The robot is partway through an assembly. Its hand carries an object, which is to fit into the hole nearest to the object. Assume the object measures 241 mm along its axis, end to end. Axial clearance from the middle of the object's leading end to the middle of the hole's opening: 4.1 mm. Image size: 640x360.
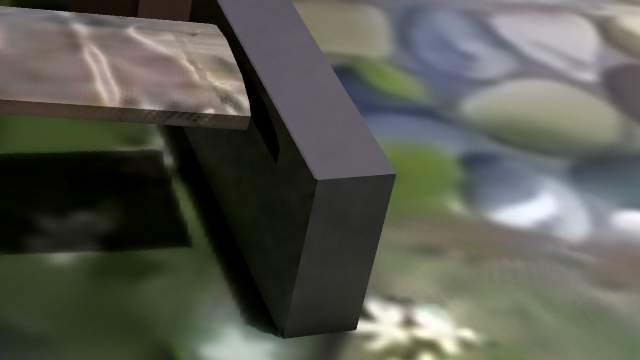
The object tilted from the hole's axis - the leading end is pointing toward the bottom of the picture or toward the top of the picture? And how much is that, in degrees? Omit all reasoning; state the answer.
down, 7°

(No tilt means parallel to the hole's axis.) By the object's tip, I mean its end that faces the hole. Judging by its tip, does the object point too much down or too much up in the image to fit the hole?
down

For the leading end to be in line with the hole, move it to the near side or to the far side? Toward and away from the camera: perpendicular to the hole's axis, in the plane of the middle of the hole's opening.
near side

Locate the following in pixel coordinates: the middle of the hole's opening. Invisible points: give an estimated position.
(252, 99)

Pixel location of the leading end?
(230, 69)

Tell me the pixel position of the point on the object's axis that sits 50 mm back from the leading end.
(56, 56)

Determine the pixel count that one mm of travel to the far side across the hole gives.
1.2

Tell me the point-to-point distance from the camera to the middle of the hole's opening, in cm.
44.4 cm

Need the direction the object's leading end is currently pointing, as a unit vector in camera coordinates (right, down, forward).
[0.92, 0.04, 0.38]

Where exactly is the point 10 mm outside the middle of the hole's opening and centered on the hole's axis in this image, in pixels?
(218, 101)

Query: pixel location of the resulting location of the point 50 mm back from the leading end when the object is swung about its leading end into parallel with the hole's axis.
(56, 78)

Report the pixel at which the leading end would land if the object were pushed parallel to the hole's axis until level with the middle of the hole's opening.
(244, 68)
